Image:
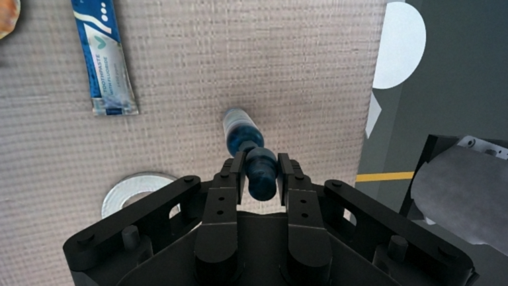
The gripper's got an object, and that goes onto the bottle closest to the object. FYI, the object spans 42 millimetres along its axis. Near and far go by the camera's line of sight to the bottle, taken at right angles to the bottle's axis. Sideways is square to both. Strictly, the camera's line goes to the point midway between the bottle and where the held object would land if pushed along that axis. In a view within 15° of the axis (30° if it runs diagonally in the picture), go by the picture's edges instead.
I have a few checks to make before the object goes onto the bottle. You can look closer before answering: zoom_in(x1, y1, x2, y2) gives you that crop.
zoom_in(210, 120, 310, 220)
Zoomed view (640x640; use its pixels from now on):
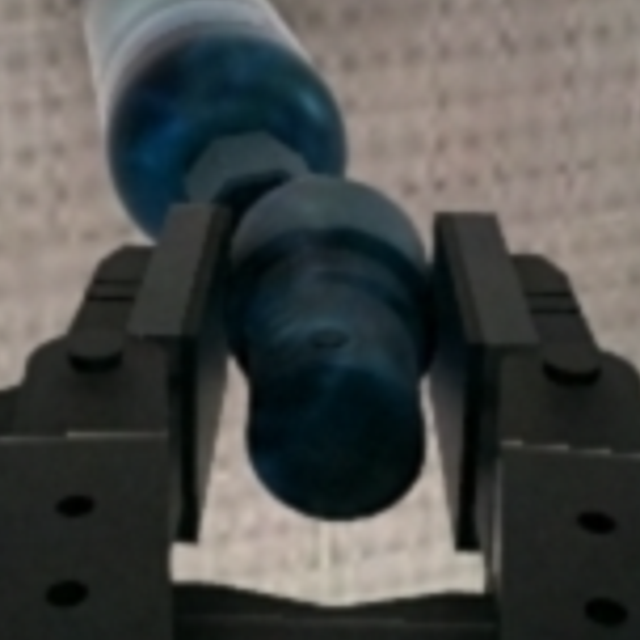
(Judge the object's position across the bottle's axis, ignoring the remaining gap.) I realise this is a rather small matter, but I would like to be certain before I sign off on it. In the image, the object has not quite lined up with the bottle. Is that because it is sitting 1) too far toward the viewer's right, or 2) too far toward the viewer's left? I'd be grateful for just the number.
1
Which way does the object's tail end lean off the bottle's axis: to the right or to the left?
Left
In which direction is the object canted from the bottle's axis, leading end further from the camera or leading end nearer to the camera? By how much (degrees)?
Further, 5 deg
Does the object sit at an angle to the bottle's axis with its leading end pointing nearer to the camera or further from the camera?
Further
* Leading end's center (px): (329, 266)
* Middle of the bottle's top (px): (264, 235)
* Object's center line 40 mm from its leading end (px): (325, 433)
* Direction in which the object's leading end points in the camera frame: [0.04, -0.32, 0.95]
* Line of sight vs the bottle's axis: 24 deg
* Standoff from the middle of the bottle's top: 17.7 mm
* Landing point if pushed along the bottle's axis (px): (302, 213)
